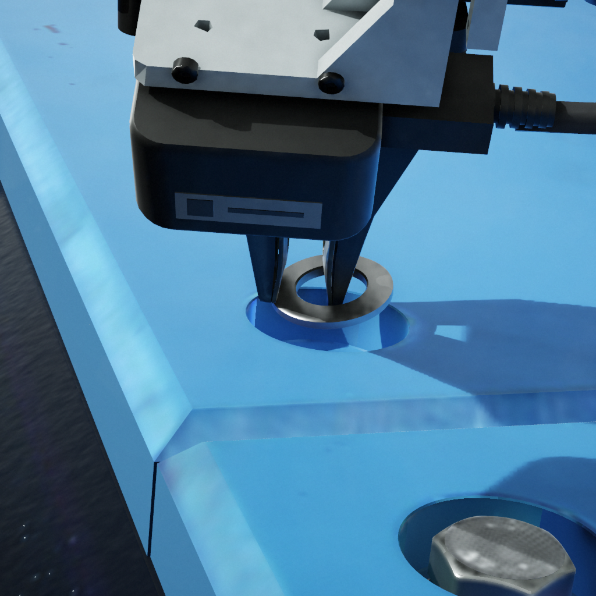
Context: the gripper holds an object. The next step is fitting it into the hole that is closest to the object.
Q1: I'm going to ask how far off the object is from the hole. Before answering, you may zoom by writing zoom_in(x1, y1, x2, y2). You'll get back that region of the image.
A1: zoom_in(180, 160, 450, 430)
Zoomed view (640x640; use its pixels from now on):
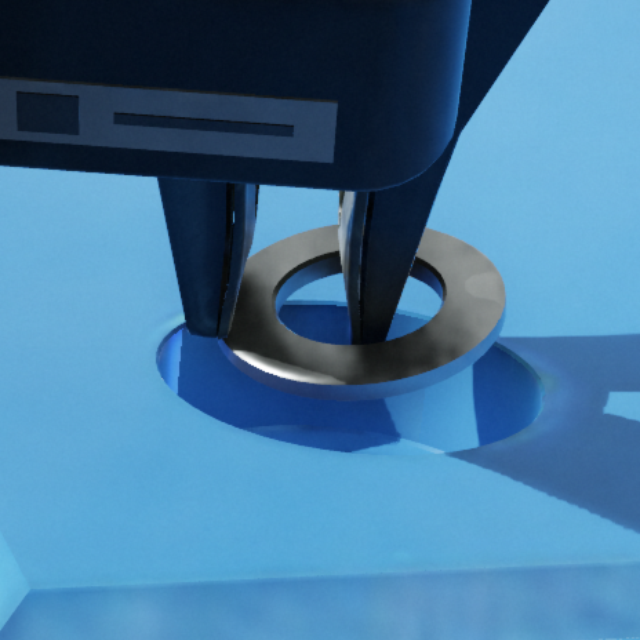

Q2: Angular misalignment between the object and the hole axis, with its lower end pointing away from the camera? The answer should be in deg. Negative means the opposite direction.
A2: 13

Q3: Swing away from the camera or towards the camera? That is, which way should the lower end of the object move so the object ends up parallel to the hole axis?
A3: Towards

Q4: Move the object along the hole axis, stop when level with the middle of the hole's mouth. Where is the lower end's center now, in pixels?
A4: (354, 375)

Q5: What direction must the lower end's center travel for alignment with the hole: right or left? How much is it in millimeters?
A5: Left, 0.4 mm

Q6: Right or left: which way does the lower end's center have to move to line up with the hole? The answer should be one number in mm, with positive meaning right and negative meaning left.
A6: -0.4

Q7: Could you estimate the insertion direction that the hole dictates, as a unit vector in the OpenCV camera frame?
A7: [-0.10, 0.92, 0.37]

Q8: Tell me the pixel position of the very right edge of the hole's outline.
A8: (543, 395)

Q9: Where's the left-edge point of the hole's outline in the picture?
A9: (158, 351)

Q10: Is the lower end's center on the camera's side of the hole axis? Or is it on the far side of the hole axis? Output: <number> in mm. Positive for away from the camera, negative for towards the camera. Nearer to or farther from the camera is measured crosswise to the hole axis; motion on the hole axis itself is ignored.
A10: -0.4

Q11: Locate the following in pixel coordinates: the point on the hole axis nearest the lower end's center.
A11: (357, 316)

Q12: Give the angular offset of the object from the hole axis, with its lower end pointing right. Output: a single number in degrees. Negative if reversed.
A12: 9

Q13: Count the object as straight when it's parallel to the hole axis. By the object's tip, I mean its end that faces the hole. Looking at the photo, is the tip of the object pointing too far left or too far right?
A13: It's pointing too far right.

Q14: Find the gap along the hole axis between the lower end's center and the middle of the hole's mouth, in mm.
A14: 6.5 mm

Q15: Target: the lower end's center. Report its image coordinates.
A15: (360, 318)

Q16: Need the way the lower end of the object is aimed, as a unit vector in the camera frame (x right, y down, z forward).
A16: [0.08, 0.83, 0.56]
